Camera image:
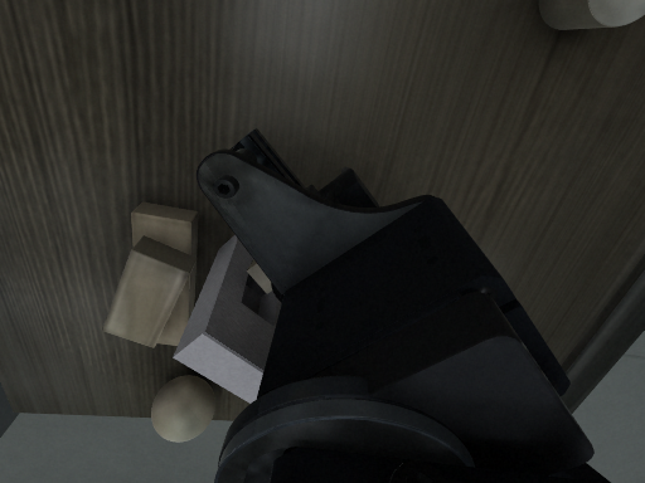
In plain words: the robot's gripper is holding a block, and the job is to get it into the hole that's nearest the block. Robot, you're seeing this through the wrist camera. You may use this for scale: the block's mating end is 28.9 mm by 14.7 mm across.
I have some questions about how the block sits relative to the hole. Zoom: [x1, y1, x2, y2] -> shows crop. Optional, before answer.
[170, 190, 330, 350]
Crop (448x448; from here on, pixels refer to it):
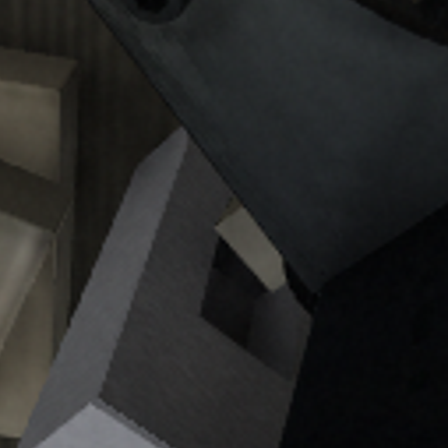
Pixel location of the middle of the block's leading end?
(264, 222)
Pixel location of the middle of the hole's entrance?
(258, 284)
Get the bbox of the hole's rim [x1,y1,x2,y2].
[198, 197, 305, 384]
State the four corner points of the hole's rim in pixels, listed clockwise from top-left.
(229, 197), (305, 259), (291, 384), (198, 315)
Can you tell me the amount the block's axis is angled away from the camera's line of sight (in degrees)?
61.7°
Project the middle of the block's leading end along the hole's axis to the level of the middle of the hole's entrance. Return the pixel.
(230, 250)
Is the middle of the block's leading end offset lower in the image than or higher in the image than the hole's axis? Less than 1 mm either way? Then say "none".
higher
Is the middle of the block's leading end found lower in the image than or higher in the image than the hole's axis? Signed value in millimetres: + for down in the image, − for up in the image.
-7.9
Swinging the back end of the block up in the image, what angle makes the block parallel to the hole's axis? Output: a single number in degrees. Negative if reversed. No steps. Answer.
+4.2
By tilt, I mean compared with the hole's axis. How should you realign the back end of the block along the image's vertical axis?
Tilt it up
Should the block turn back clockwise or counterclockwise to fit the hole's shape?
counterclockwise
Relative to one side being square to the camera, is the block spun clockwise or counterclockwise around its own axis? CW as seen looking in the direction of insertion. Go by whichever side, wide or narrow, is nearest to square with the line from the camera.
counterclockwise
